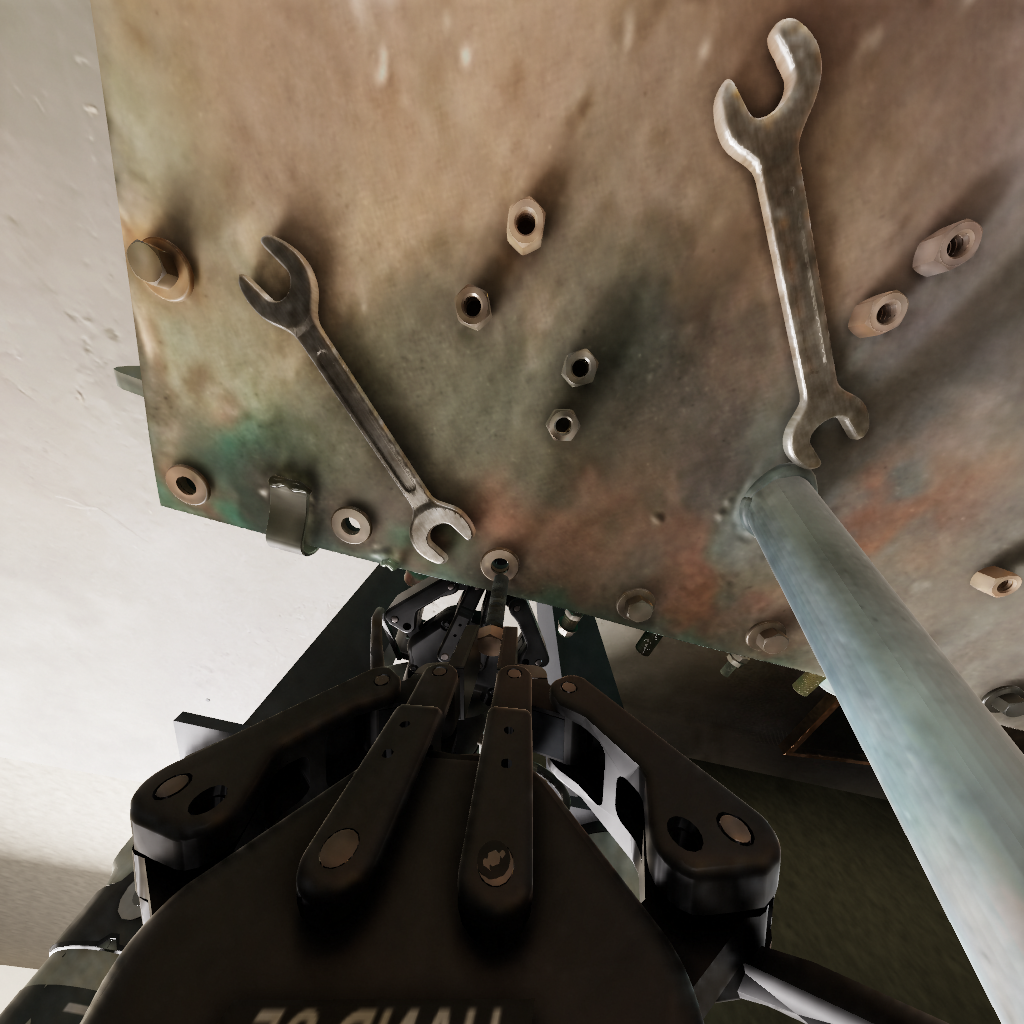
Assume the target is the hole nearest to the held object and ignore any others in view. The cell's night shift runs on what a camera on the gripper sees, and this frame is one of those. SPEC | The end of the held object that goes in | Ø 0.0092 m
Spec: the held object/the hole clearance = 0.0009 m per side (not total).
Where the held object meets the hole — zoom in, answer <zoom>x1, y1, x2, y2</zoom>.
<zoom>450, 520, 550, 620</zoom>
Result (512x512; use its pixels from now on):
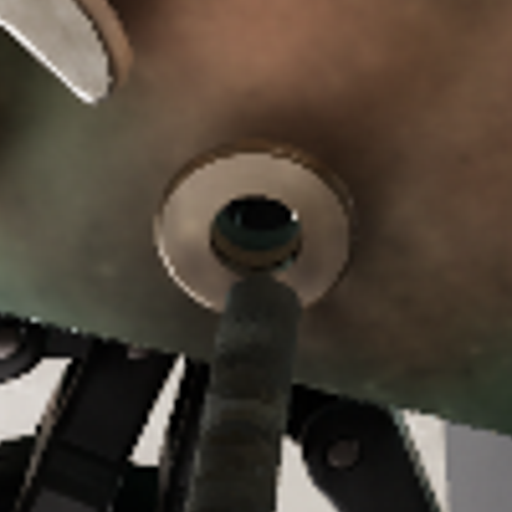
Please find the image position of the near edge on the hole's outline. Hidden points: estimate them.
(261, 194)
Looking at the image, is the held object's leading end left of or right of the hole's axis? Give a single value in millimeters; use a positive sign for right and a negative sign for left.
1.9
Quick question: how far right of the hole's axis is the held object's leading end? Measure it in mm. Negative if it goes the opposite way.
1.9
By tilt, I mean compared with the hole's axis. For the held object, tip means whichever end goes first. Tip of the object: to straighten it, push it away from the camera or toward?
Away
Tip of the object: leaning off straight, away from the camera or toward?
Toward
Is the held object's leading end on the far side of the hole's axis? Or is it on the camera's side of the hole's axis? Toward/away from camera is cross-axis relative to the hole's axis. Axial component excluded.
far side
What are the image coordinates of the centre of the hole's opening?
(255, 236)
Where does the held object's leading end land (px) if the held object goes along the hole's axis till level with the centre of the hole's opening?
(265, 286)
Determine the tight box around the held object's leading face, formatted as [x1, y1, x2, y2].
[225, 271, 301, 329]
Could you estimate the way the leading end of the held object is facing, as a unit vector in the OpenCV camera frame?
[0.08, -0.51, 0.86]
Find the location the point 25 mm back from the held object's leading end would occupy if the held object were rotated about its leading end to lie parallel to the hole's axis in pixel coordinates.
(246, 437)
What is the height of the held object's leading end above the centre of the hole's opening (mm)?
2.9 mm
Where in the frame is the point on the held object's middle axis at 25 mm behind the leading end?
(237, 467)
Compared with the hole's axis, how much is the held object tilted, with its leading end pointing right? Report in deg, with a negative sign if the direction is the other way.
1
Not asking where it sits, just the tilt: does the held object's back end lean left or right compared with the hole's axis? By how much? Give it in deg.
left, 1°
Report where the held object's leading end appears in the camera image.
(263, 300)
